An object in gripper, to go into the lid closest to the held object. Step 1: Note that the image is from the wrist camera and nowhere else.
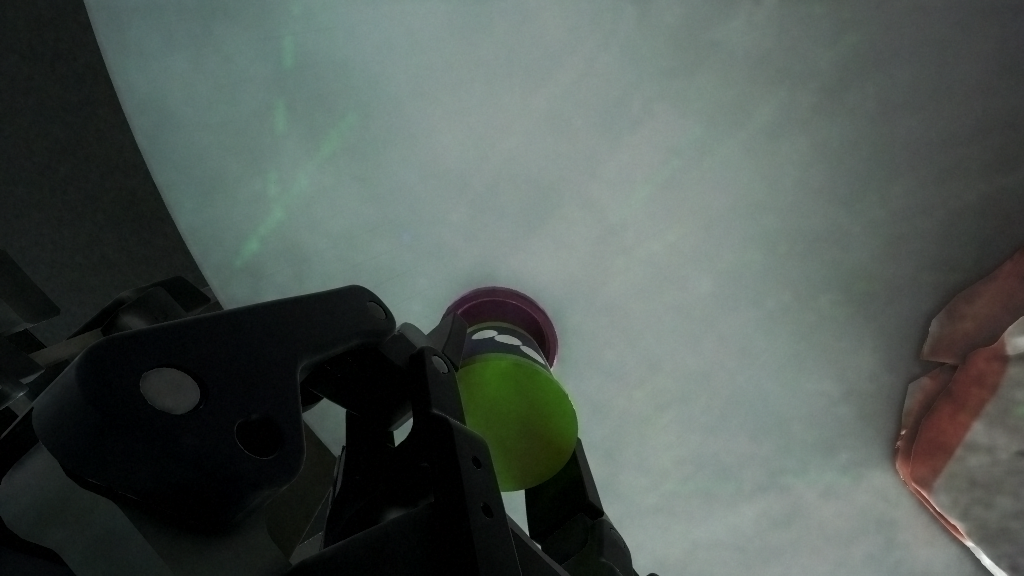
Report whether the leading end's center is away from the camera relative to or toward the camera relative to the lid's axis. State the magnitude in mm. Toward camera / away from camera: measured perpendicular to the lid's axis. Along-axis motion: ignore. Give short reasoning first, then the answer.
Leading end at x=496, y=362, lid at x=497, y=346
Gap along the axis ≈ 4.9 mm
Pushed straight in, it lands at x=497, y=356
Its miss has a component of 9.9 px away from the camera
Scale that way ≈ 2.22 px/mm
Offset = 9.9 / 2.22 = 4.5 mm
Answer: away, 4.5 mm
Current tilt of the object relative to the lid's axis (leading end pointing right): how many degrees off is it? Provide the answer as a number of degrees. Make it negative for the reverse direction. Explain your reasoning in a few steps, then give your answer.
Leading end at x=496, y=362
30 mm back along its center line: x=495, y=400
If it were straight, that would be at x=490, y=400
The difference has a component of 5.0 px right
At about 2.96 px/mm, that's 5.0 / 2.96 = 1.7 mm
Its tail end leans asin(1.7 / 30) = 3° that way, so its leading end points left
Answer: -3
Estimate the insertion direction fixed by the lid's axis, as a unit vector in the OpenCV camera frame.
[0.03, -0.27, 0.96]
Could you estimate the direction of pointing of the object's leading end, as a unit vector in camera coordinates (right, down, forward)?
[-0.02, -0.27, 0.96]
